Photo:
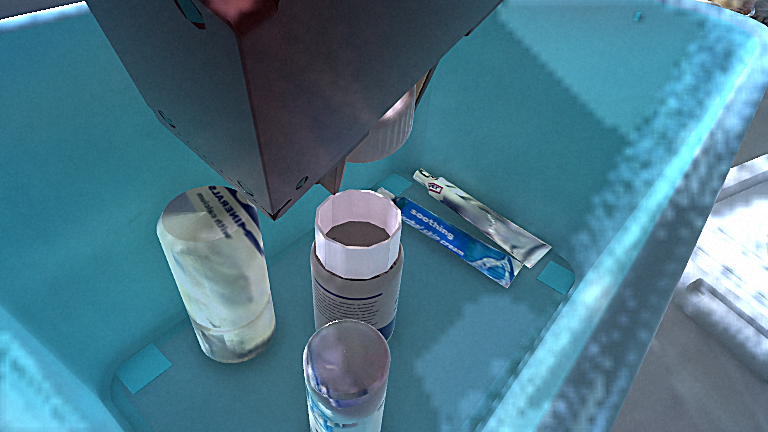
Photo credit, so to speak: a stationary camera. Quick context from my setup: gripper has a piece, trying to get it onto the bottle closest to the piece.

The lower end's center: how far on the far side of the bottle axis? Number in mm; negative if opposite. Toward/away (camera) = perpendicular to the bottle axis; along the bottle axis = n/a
22.3

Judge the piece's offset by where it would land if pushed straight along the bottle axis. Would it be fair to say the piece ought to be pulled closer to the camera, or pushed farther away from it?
pulled

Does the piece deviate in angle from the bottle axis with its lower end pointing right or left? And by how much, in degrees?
3° right

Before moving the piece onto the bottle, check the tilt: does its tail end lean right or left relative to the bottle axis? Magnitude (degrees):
3° left

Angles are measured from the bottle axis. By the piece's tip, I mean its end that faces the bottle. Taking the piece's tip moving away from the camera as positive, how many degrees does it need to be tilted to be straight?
-22°

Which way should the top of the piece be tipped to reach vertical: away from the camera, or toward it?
away

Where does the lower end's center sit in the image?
[359, 118]

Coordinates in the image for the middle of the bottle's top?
[358, 217]

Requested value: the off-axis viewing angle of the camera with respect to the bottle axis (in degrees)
46

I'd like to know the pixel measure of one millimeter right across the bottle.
2.2

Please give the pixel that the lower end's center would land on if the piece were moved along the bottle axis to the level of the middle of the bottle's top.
[357, 186]

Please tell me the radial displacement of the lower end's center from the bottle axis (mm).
22.4

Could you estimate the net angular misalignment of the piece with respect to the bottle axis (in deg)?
22
